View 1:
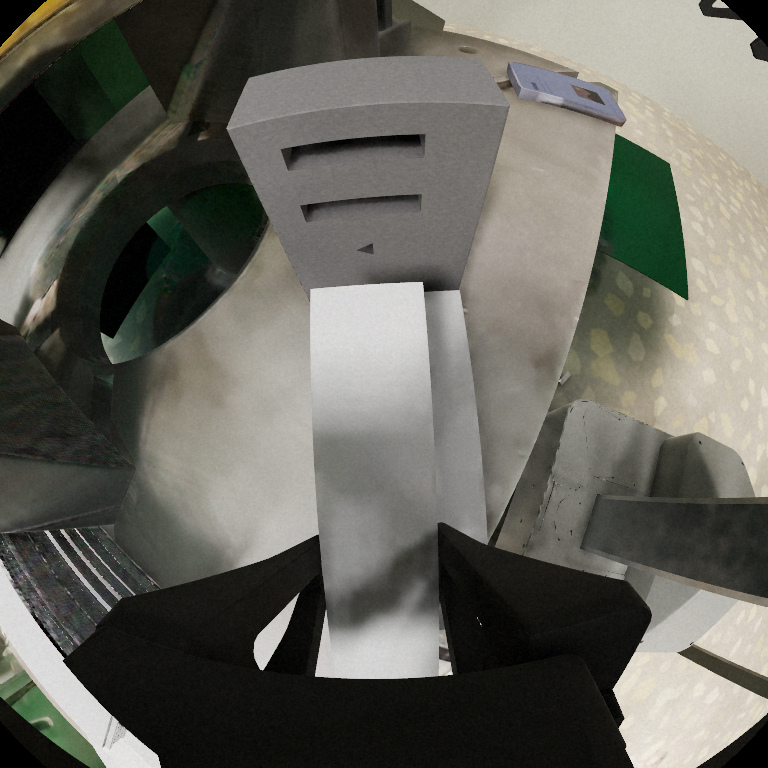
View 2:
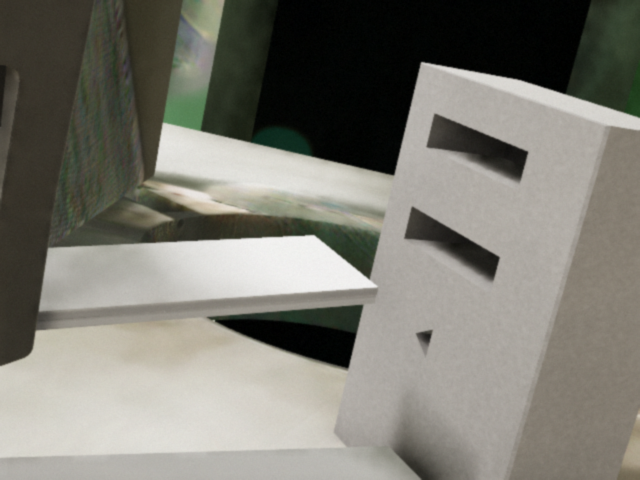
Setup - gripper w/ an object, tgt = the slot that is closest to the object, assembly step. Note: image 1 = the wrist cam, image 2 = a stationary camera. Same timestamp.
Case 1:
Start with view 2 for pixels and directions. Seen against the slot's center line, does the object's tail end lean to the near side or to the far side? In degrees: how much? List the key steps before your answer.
Leading end at [343, 267]
50 mm back along its center line: [140, 279]
If it were straight, that would be at [144, 254]
The difference has a component of 4.1 px to the far side
At about 1.44 px/mm, that's 4.1 / 1.44 = 2.8 mm
Its tail end leans asin(2.8 / 50) = 3° that way, so its leading end points to the near side
Answer: 3° to the far side

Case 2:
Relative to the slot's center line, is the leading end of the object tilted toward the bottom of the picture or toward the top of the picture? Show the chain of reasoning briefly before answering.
Leading end at [343, 267]
50 mm back along its center line: [140, 279]
If it were straight, that would be at [144, 254]
The difference has a component of 26.3 px toward the bottom of the picture
At about 4.54 px/mm, that's 26.3 / 4.54 = 5.8 mm
Its tail end leans asin(5.8 / 50) = 7° that way, so its leading end points toward the top of the picture
Answer: Up

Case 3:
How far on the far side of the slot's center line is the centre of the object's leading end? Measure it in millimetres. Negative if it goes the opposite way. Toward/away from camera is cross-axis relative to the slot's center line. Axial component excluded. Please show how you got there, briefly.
View 2: leading end at [343, 267], slot at [448, 247]
View 1: leading end at [366, 287], slot at [361, 207]
Let g be the gap along the axis, d the offset away from view 2's camera, and s the offset downward in view 2
s ≈ 6.9 mm
In view 2 it looks 24.8 mm out along the axis: 0.82 g + 0.58 d - 0.01 s = 24.8
In view 1 it looks 0.4 mm across the axis (right is positive): -0.93 d + 0.36 s = 0.4
Solving: g = 28.7 mm, d = 2.2 mm
Answer: 2.2

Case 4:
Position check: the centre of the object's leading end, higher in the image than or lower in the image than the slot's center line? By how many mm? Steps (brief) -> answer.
Leading end at [343, 267], slot at [448, 247]
Gap along the axis ≈ 28.9 mm
Pushed straight in, it lands at [441, 273]
Its miss has a component of 27.0 px toward the bottom of the picture
Scale that way ≈ 3.93 px/mm
Offset = 27.0 / 3.93 = 6.9 mm
Answer: 6.9 mm lower
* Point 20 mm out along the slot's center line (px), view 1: [363, 252]
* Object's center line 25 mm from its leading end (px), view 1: [369, 362]
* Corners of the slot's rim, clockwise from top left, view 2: [411, 206], [500, 257], [490, 294], [403, 238]
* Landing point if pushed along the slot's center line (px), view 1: [363, 220]

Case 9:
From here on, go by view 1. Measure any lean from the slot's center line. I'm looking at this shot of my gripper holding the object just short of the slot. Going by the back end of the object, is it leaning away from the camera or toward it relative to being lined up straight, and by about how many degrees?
Away from the camera, 7°

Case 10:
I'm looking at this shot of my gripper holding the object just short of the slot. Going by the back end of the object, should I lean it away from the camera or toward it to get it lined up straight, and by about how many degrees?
Toward the camera, 7°

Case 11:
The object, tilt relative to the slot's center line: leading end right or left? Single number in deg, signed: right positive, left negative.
1

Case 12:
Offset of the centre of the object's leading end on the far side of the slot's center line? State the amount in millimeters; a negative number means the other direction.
7.2

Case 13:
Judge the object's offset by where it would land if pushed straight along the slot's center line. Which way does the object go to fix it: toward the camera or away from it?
Toward the camera, 7.2 mm.
